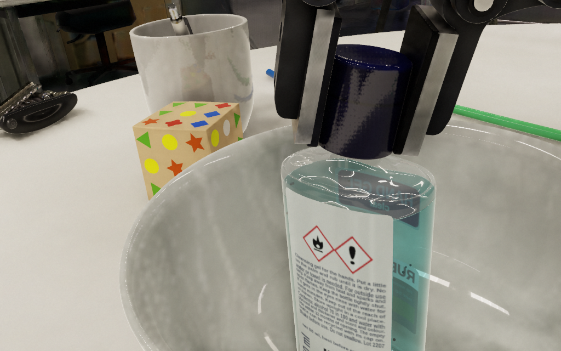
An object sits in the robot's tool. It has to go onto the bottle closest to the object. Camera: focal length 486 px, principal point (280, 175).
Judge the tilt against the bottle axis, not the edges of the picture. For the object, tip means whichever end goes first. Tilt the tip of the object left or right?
Right
